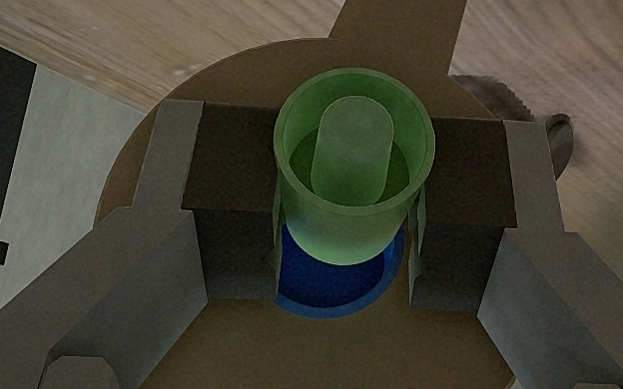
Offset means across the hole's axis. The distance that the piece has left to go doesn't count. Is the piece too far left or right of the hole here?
right
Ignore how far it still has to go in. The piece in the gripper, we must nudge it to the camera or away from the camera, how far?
To the camera, 1.7 mm.
